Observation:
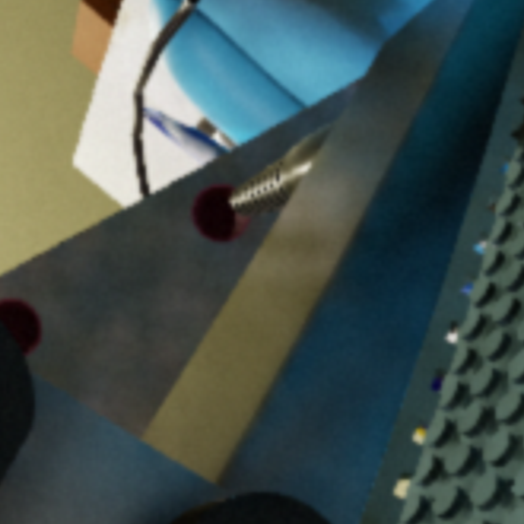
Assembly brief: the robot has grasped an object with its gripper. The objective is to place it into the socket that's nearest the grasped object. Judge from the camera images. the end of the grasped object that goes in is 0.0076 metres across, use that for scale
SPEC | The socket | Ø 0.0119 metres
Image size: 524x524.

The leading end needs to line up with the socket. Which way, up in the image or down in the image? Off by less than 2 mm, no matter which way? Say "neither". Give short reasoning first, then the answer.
Leading end at (243, 202), socket at (221, 213)
Gap along the axis ≈ 18.7 mm
Pushed straight in, it lands at (227, 209)
Its miss has a component of 3.6 px up in the image
Scale that way ≈ 4.51 px/mm
Offset = 3.6 / 4.51 = 0.8 mm
=> neither
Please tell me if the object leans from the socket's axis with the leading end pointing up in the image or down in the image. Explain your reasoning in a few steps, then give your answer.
Leading end at (243, 202)
20 mm back along its center line: (277, 187)
If it were straight, that would be at (264, 192)
The difference has a component of 5.0 px up in the image
At about 5.44 px/mm, that's 5.0 / 5.44 = 0.9 mm
Its tail end leans asin(0.9 / 20) = 3° that way, so its leading end points down in the image
=> Down
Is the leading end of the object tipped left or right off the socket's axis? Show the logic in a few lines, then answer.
Leading end at (243, 202)
20 mm back along its center line: (277, 187)
If it were straight, that would be at (264, 192)
The difference has a component of 13.1 px right
At about 5.37 px/mm, that's 13.1 / 5.37 = 2.4 mm
Its tail end leans asin(2.4 / 20) = 7° that way, so its leading end points left
=> Left
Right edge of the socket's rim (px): (247, 213)
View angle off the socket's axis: 11°
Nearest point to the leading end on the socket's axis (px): (236, 205)
